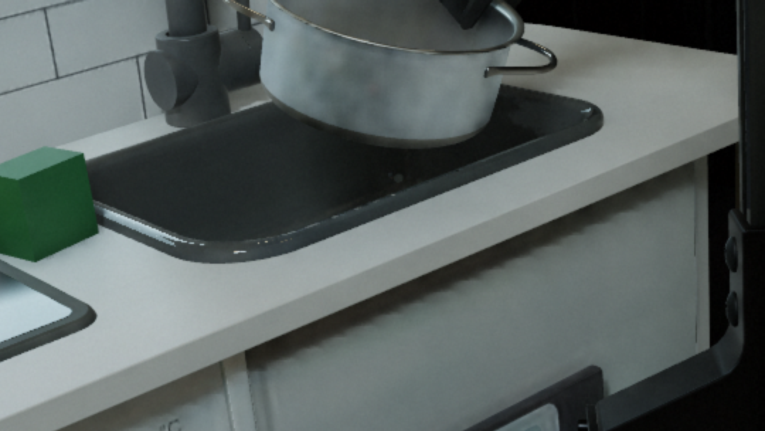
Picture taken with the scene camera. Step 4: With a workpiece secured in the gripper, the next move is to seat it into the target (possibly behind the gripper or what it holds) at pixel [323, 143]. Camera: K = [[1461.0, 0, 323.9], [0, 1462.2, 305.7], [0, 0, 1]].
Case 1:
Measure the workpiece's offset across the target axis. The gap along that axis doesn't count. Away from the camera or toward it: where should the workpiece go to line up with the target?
Away from it
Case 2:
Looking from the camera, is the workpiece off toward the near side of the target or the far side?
Near side
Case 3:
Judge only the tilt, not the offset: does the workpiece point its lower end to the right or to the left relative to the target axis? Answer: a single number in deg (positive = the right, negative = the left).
-16
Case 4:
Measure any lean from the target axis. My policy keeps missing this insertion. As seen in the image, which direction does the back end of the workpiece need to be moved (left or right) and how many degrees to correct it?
Left, 16 degrees
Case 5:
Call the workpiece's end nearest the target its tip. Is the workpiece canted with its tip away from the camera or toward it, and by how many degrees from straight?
Tip away from the camera, 7°
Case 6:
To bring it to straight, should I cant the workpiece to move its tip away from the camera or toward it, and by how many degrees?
Tip toward the camera, 7°
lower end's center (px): (373, 106)
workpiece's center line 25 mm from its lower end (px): (382, 56)
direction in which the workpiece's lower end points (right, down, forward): [-0.16, 0.85, 0.50]
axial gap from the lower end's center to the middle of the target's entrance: 1.97 cm
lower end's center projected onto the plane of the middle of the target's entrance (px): (377, 145)
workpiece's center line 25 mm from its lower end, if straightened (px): (367, 54)
